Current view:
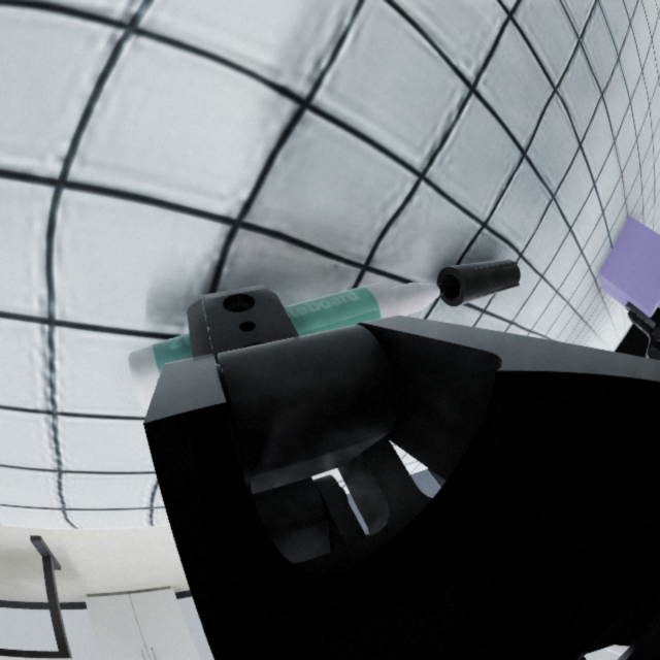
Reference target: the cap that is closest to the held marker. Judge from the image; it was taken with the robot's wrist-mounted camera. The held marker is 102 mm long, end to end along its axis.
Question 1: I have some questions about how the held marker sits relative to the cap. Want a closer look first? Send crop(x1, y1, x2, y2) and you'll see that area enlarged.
crop(370, 210, 510, 350)
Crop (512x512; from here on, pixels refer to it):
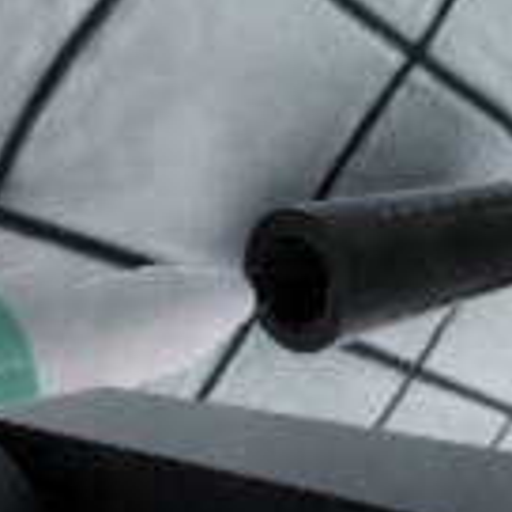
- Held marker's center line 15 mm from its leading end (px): [151, 321]
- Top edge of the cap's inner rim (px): [281, 234]
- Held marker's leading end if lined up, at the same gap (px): [232, 295]
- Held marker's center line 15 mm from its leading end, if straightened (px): [145, 316]
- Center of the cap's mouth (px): [293, 281]
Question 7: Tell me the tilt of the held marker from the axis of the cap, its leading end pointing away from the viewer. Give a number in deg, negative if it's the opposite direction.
3
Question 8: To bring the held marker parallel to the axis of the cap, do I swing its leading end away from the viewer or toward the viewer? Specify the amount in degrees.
Toward, 3 degrees
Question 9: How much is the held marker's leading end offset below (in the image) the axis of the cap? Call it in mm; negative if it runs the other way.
0.0
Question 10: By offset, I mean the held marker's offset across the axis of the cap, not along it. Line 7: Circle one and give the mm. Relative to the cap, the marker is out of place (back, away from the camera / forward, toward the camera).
Forward, toward the camera, 4.0 mm
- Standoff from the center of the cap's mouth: 9.1 mm
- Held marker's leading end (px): [258, 289]
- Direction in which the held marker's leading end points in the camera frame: [0.85, -0.27, 0.45]
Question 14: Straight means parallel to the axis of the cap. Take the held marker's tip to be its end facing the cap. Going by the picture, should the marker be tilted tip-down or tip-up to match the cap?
tip-down
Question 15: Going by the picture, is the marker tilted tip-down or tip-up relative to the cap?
tip-up
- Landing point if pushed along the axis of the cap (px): [319, 275]
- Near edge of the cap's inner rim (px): [326, 273]
